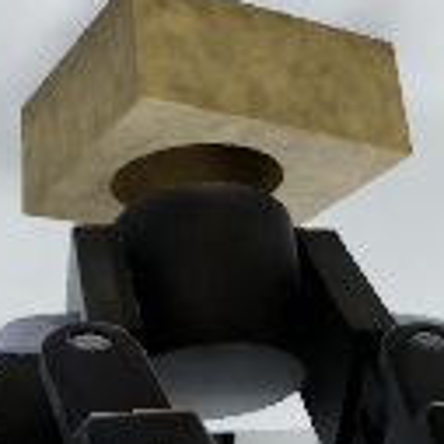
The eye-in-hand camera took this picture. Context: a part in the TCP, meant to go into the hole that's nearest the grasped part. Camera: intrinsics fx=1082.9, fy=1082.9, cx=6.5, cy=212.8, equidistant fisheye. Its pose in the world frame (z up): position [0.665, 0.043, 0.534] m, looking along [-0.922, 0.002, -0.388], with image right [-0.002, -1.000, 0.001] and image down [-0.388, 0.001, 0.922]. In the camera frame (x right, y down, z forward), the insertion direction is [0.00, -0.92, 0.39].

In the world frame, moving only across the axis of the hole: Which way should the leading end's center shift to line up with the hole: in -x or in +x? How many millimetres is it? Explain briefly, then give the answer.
Move right ≈ 0.1 mm, along [0.19, -0.98, 0.00]
Move away from the camera ≈ 14.1 mm, along [-0.98, -0.19, 0.00]
x: 0.1 × 0.19 + 14.1 × -0.98 = -13.8 mm
Final answer: -x, 13.8 mm

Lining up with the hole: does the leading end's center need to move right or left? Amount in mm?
Right, 0.1 mm

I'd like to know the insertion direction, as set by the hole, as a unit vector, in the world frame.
[0.00, 0.00, -1.00]

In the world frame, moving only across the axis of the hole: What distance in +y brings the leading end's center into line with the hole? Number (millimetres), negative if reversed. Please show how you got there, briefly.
Move right ≈ 0.1 mm, along [0.19, -0.98, 0.00]
Move away from the camera ≈ 14.1 mm, along [-0.98, -0.19, 0.00]
y: 0.1 × -0.98 + 14.1 × -0.19 = -2.8 mm
Final answer: -2.8

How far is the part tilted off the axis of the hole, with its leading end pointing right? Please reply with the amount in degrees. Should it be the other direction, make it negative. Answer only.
-1

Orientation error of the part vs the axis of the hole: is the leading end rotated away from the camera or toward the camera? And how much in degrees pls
Away, 11 degrees

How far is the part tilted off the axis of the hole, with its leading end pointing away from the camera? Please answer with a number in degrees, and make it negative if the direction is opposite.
11

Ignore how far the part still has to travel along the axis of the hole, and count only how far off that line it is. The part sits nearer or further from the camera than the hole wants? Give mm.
Nearer, 14.1 mm.

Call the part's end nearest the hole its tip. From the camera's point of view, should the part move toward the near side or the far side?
Toward the far side.

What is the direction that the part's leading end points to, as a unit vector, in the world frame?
[-0.19, -0.02, -0.98]
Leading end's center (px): [199, 235]
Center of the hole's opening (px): [196, 183]
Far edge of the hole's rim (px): [199, 216]
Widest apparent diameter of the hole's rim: 175 px
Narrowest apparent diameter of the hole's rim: 73 px
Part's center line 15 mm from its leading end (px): [207, 317]
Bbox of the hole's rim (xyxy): [109, 143, 284, 217]
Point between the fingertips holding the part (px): [197, 283]
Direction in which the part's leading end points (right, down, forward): [0.02, -0.83, 0.56]
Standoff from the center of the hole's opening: 15.5 mm
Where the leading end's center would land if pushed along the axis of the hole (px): [193, 148]
